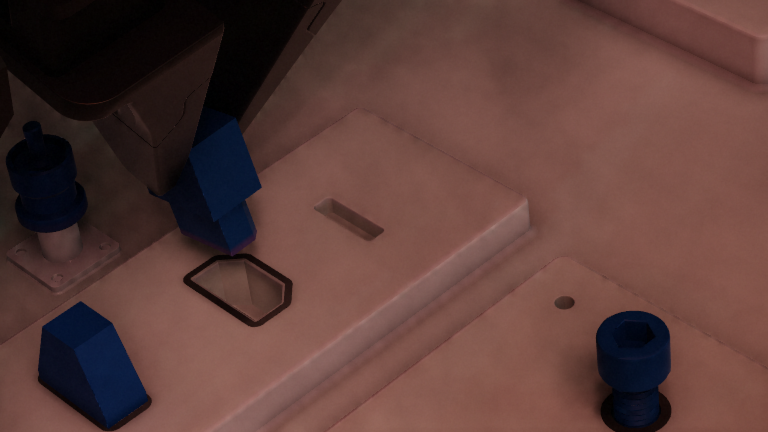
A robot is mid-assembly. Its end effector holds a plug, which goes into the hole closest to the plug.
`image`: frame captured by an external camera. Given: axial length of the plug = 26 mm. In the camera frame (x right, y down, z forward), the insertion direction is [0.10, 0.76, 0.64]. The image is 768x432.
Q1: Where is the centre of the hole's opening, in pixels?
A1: [243, 285]
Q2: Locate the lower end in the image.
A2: [222, 233]
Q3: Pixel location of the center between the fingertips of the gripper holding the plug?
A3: [181, 161]
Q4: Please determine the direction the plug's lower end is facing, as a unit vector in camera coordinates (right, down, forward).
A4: [0.27, 0.80, 0.53]
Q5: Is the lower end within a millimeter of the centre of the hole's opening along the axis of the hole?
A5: no
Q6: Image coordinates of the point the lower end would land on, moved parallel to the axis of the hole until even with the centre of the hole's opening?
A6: [228, 269]
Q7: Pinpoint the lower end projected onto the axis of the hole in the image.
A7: [236, 249]
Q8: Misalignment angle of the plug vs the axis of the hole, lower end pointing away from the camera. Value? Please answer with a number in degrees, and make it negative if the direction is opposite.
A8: -7.8
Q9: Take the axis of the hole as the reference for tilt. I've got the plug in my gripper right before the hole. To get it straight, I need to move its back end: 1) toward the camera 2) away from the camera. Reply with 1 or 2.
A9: 1
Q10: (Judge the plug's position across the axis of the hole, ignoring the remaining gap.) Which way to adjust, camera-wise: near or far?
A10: Near.
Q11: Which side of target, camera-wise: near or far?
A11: Far.
